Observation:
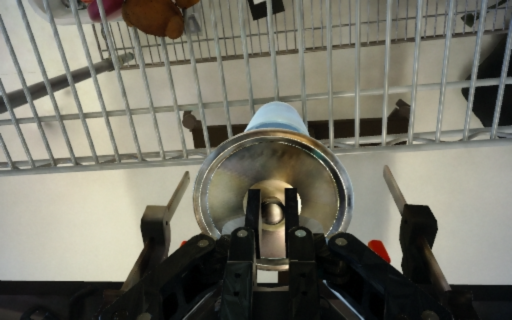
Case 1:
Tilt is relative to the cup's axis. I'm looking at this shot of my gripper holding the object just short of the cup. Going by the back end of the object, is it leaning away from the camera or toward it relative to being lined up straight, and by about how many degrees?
Toward the camera, 4°
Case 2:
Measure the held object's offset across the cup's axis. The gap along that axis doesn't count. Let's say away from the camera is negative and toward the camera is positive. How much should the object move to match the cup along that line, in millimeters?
+27 mm
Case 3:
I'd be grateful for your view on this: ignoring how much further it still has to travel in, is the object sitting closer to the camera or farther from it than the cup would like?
farther
